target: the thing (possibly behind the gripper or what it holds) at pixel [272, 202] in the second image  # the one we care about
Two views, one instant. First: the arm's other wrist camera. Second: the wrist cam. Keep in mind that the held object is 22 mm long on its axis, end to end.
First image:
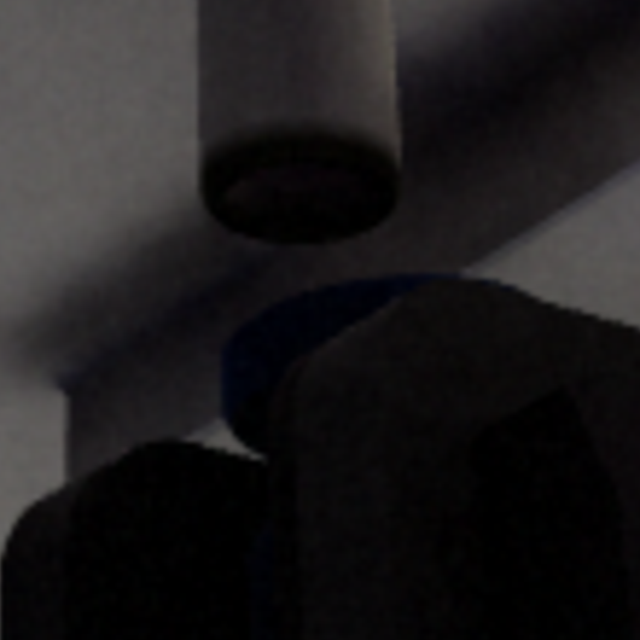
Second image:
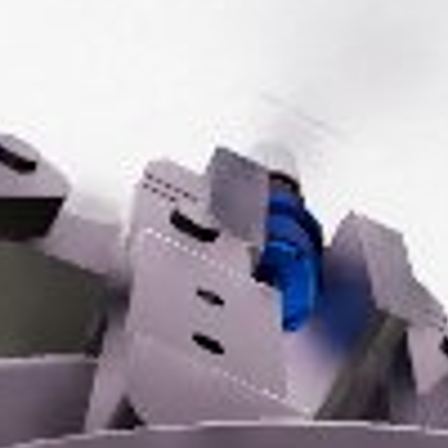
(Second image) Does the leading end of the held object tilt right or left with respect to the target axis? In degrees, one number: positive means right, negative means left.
3
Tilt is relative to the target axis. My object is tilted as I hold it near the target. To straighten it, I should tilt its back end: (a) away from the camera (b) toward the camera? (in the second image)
b
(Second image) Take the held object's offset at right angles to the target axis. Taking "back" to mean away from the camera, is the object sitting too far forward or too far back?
too far back
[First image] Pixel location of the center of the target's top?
(301, 202)
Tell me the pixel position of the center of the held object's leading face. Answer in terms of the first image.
(391, 338)
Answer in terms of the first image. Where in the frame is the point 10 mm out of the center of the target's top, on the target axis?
(308, 418)
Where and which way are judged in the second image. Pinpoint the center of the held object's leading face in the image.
(271, 242)
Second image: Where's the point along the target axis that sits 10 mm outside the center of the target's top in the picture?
(274, 224)
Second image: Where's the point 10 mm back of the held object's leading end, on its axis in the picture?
(269, 271)
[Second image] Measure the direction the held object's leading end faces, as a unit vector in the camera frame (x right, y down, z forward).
[-0.01, -0.18, 0.98]
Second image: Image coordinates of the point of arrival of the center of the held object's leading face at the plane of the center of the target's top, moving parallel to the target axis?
(270, 228)
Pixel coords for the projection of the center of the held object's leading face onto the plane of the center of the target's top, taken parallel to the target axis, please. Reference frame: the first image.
(385, 210)
